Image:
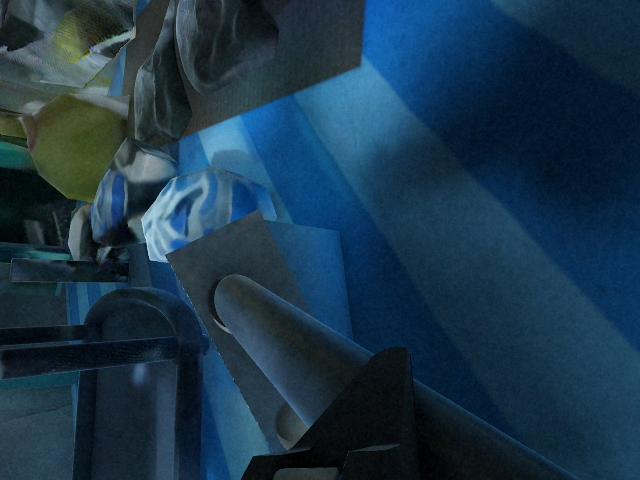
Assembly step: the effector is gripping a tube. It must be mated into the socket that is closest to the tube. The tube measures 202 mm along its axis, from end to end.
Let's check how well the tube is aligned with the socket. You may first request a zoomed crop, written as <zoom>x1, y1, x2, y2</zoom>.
<zoom>190, 240, 350, 400</zoom>
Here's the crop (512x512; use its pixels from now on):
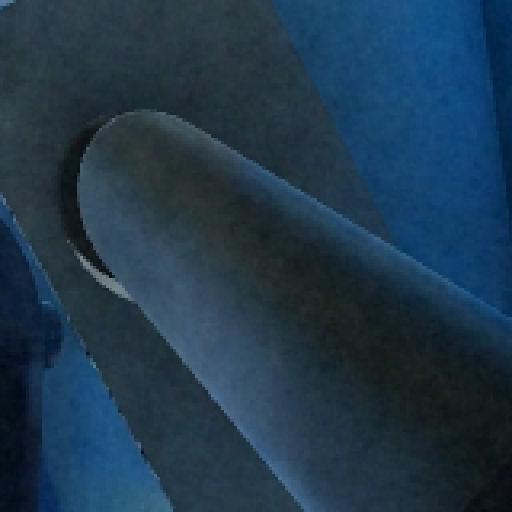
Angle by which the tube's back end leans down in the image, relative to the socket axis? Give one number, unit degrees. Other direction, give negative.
+7
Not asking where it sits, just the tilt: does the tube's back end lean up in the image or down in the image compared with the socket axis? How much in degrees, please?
Down, 7°
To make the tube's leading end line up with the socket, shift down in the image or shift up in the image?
Down
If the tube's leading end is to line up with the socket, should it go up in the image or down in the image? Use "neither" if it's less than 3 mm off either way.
neither
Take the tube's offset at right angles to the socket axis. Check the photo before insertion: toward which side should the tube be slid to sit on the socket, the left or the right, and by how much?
The left, 2 mm
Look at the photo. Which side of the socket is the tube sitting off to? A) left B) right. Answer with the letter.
B
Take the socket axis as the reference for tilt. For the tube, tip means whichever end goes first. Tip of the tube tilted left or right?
Left
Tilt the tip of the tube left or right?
Right
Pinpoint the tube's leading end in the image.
(164, 208)
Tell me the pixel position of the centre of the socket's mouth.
(142, 209)
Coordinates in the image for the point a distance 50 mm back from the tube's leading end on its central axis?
(266, 297)
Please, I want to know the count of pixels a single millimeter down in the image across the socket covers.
6.0
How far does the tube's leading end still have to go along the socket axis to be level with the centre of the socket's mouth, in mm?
Unclear when looking along the axis: about 0 to 24 mm. A look from the side would settle it.
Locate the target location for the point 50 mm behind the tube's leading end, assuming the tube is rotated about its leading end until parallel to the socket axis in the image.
(218, 252)
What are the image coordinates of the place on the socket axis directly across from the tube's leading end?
(153, 220)
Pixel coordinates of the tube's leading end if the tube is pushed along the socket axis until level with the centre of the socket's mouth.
(152, 198)
